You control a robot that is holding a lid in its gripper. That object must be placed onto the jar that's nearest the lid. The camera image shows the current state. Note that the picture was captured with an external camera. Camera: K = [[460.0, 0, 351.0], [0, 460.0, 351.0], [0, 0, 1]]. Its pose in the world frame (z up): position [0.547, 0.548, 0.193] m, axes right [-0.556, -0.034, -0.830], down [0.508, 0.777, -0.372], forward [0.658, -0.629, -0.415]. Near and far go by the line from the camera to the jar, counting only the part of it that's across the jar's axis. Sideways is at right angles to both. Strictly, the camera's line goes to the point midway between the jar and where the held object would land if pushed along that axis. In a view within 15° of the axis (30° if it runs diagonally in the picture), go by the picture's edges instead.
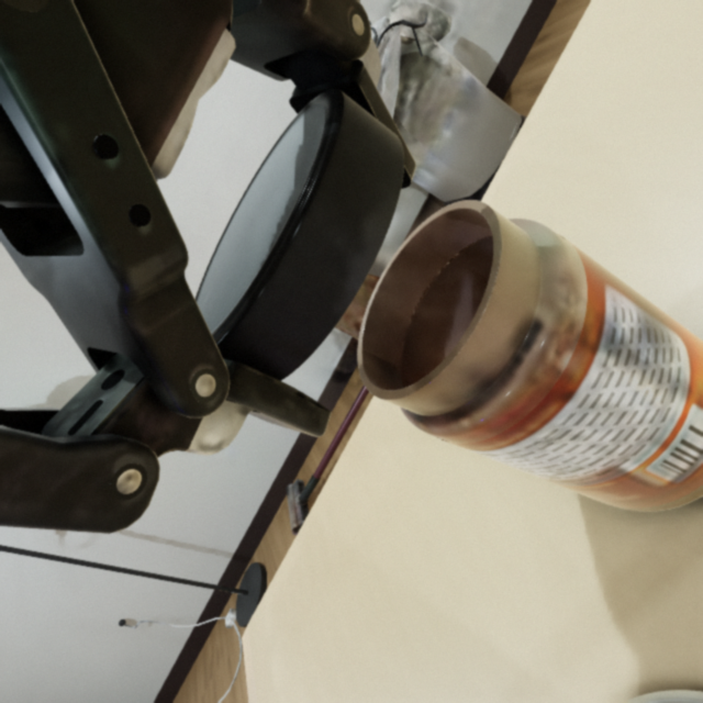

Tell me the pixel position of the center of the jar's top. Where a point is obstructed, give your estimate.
[417, 297]
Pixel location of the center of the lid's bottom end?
[309, 259]
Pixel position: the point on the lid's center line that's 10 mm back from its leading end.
[277, 239]
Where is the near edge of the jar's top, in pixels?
[476, 327]
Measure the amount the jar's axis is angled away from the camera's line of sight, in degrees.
61
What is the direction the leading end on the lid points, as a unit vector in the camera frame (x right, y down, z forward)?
[0.79, 0.40, 0.47]
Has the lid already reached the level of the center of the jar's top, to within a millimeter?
No
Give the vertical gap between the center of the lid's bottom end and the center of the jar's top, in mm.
37.0
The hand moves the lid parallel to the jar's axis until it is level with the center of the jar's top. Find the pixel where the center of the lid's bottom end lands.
[416, 315]
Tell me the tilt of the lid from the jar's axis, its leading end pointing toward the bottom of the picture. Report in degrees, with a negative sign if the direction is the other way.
3
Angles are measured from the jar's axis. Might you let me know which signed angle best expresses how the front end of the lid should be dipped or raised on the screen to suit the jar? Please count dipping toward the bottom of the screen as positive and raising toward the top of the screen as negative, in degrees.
-3°
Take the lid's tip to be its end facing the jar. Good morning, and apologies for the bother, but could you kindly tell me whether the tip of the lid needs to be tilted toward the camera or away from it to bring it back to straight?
Toward
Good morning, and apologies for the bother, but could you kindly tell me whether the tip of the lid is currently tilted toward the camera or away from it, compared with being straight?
Away
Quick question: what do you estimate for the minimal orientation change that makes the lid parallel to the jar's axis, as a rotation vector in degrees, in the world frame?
[1, 4, 0]
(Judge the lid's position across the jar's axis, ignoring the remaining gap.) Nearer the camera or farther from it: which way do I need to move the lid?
Farther from it.
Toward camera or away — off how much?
5.0 mm toward the camera.
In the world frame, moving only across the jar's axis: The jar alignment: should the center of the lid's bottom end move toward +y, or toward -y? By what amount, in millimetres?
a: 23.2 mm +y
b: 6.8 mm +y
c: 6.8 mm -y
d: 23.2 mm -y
c
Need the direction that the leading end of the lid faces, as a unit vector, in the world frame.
[0.07, -0.01, -1.00]
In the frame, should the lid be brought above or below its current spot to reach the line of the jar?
Above
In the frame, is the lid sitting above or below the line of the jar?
Below
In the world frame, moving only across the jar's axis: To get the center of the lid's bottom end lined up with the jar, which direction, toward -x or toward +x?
-x
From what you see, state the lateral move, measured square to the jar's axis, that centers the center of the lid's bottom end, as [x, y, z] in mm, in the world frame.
[-0.7, -6.8, 0.0]
